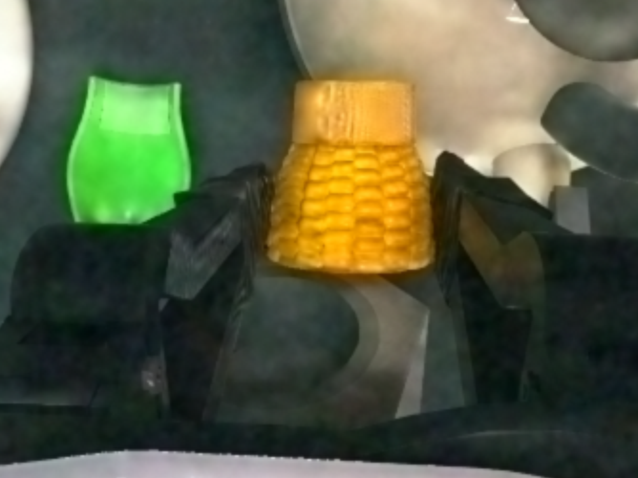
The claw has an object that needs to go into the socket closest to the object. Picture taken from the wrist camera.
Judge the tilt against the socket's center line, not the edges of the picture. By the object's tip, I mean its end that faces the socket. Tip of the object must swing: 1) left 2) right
2
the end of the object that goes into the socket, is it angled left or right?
left
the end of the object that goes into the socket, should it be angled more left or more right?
right
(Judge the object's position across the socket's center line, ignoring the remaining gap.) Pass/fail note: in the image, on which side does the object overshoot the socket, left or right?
Right
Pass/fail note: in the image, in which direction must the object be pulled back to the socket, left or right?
Left
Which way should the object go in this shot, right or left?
It should go left.
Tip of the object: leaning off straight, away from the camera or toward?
Toward
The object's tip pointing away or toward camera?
toward
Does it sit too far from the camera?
No.
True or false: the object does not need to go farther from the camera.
False
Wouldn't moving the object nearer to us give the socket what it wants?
No
